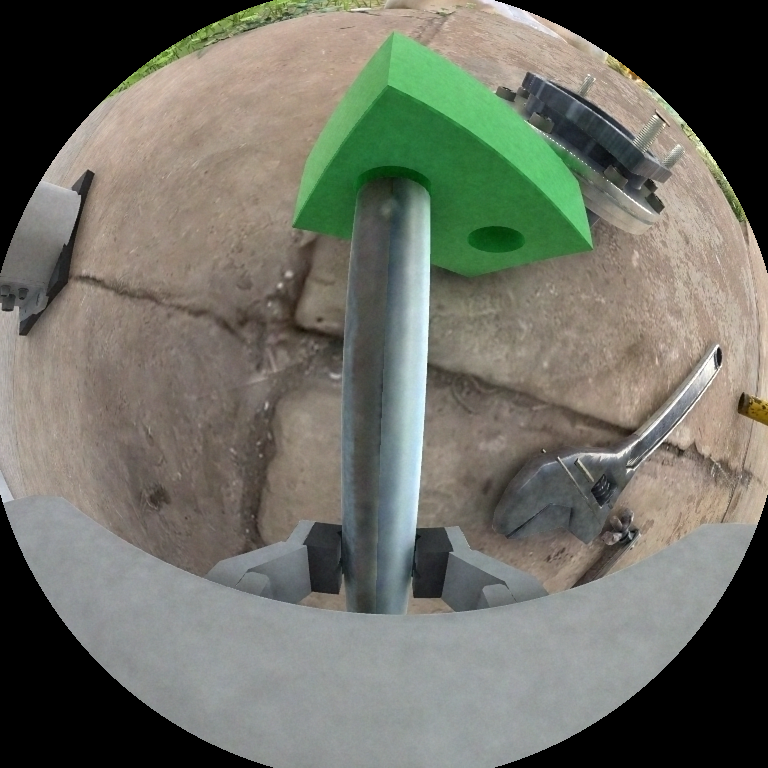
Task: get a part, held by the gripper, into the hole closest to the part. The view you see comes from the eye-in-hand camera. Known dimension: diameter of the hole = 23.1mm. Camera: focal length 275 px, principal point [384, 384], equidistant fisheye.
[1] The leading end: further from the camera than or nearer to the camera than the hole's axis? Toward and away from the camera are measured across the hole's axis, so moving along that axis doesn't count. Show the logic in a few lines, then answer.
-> Leading end at [393, 197], hole at [393, 190]
Gap along the axis ≈ 0.7 mm
Pushed straight in, it lands at [393, 195]
Its miss has a component of 5.1 px further from the camera
Scale that way ≈ 1.88 px/mm
Offset = 5.1 / 1.88 = 2.7 mm
=> further

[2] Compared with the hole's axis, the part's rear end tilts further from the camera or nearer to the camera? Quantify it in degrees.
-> nearer, 1°
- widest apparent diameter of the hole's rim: 80 px
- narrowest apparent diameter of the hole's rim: 44 px
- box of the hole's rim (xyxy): [353, 165, 433, 210]
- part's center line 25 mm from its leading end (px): [390, 271]
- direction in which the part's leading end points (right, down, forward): [0.04, -1.00, -0.05]
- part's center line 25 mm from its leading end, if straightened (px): [389, 271]
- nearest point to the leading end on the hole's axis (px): [393, 192]
